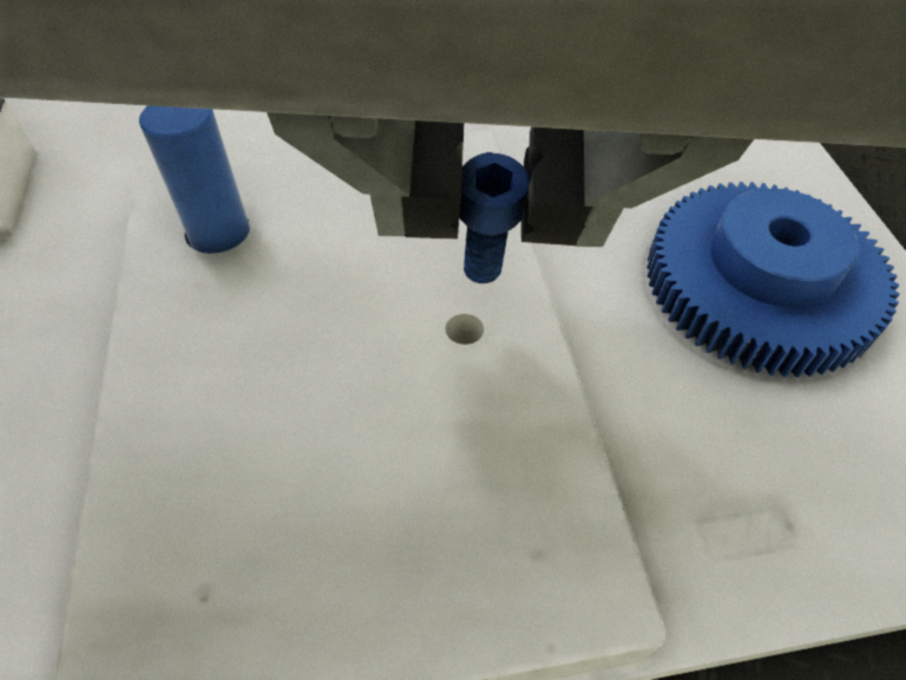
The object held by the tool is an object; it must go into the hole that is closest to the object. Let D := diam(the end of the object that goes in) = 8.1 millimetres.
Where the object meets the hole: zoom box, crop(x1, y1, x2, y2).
crop(280, 70, 590, 380)
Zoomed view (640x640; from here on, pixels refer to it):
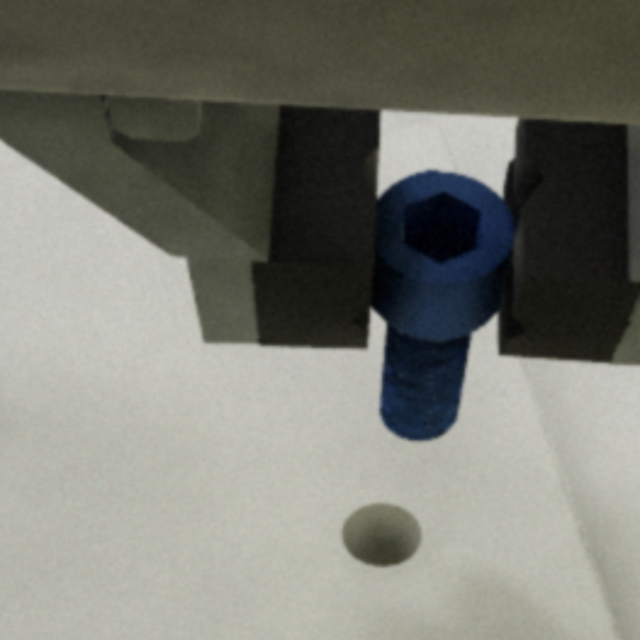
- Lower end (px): x=418, y=408
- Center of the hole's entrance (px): x=381, y=533
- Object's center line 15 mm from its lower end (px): x=430, y=319
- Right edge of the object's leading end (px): x=458, y=411
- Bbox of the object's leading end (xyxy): [379, 376, 458, 442]
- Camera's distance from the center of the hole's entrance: 15.9 cm
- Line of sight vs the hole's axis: 38 degrees
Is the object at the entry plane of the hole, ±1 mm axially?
No
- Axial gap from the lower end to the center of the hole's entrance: 21.0 mm
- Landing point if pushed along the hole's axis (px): x=410, y=533
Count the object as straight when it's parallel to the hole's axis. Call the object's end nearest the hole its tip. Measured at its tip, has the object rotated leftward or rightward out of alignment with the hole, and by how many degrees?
Leftward, 2°
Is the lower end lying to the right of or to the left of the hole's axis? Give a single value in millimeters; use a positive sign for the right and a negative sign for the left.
3.3
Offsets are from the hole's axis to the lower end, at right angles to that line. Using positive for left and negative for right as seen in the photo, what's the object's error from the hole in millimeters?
-3.3 mm
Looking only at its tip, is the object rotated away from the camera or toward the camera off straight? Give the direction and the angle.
Away from the camera, 9°
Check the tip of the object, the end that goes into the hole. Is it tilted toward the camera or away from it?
Away from it
